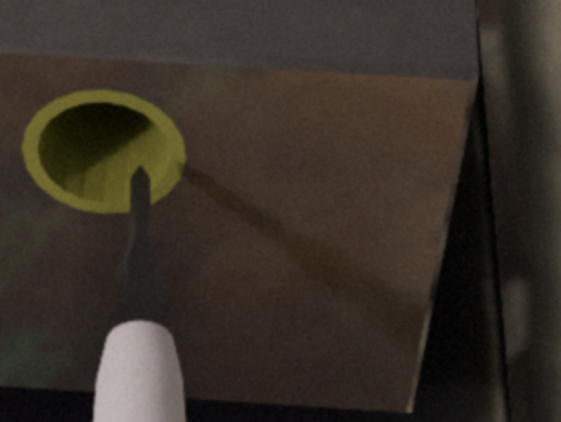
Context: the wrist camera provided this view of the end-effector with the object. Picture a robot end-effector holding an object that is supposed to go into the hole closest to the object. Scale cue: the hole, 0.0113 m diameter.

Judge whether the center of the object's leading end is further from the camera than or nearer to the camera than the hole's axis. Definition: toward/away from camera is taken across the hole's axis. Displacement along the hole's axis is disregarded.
Nearer
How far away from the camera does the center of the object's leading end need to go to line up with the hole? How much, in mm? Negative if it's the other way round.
1.8
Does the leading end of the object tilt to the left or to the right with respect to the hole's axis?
Left
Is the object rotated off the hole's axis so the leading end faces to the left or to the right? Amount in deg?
Left, 4°
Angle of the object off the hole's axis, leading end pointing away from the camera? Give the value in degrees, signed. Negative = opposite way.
-2
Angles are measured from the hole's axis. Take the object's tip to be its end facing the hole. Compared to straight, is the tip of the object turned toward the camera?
Yes
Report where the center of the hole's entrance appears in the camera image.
(103, 153)
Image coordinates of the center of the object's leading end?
(140, 164)
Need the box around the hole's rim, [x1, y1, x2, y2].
[37, 102, 170, 202]
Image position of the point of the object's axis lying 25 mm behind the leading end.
(139, 400)
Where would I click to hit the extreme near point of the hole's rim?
(108, 102)
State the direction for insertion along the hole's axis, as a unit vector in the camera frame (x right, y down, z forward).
[0.08, -0.78, 0.62]
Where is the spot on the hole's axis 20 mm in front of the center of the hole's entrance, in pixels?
(84, 326)
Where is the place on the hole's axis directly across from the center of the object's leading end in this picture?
(101, 176)
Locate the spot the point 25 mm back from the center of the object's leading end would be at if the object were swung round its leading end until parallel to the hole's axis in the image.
(118, 389)
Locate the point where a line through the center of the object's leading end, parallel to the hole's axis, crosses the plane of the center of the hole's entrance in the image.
(142, 141)
